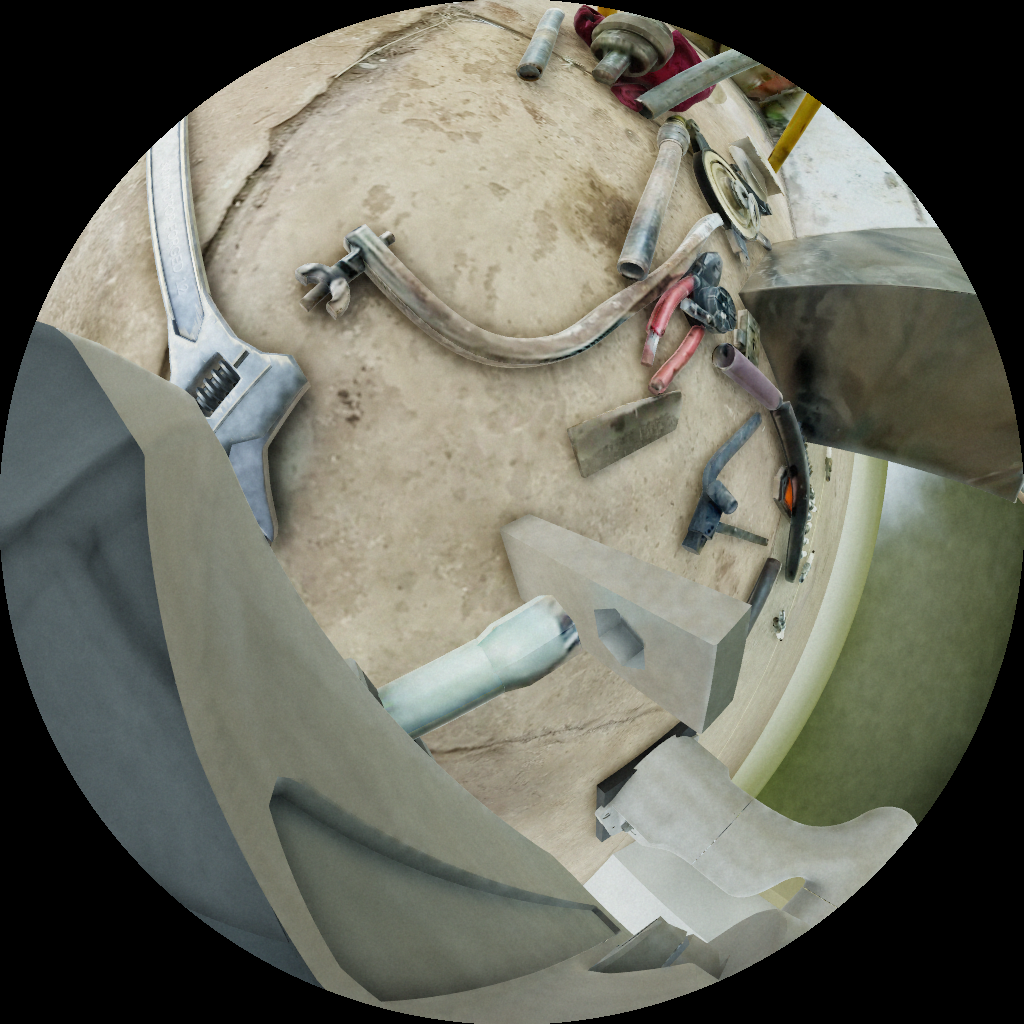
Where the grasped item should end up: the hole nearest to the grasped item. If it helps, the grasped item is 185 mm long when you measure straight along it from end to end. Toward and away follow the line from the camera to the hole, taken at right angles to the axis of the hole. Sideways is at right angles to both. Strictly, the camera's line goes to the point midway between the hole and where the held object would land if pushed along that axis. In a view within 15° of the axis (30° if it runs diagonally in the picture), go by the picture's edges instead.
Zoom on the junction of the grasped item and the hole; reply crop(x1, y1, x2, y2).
crop(260, 320, 730, 790)
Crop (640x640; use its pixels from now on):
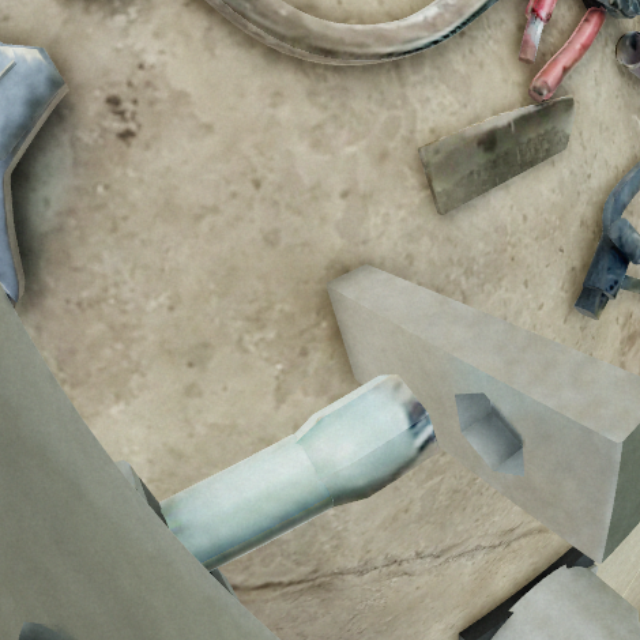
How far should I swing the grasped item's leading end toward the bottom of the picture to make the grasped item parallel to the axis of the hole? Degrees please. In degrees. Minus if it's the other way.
0.3
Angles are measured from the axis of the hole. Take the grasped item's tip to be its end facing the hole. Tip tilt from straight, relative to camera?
4.5° toward the camera.
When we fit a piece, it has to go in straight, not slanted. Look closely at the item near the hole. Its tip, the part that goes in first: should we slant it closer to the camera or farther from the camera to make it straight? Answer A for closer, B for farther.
B
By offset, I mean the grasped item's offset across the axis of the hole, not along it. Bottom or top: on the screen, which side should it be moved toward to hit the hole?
bottom
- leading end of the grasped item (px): (410, 410)
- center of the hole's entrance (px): (488, 434)
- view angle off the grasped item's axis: 74.2 deg
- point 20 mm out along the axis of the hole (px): (432, 474)
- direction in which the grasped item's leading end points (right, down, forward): [0.85, -0.43, 0.30]
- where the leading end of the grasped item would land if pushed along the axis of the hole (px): (455, 382)
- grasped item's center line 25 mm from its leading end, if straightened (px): (330, 457)
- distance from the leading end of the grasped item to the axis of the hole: 18 mm
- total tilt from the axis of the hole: 4.5 deg
